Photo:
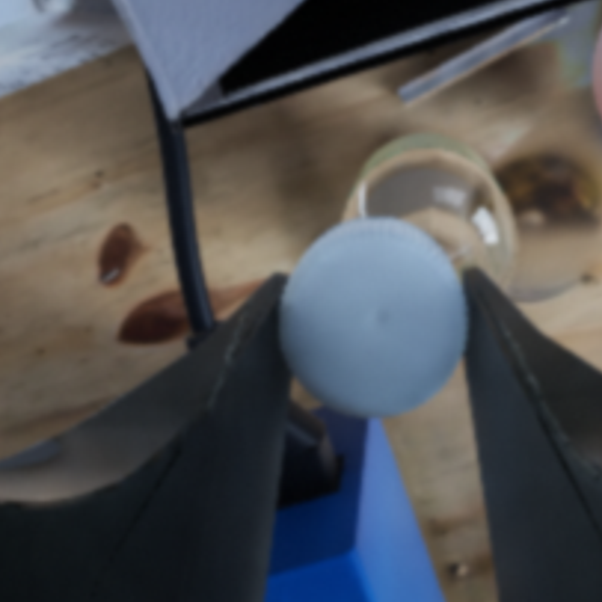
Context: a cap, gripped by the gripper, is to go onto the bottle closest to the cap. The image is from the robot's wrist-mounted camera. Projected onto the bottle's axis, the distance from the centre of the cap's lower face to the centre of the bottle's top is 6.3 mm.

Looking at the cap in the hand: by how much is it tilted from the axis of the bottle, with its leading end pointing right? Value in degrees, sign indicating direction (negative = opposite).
-1

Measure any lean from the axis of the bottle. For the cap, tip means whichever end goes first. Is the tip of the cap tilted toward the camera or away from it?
away

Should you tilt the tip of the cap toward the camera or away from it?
toward

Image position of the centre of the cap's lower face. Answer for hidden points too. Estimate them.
(375, 299)

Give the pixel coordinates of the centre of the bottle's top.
(431, 293)

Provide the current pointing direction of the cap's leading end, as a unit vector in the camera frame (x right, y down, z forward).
[0.00, -0.02, 1.00]

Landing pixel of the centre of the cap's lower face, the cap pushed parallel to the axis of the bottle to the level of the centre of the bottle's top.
(376, 289)

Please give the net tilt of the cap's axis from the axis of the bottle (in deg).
7 degrees
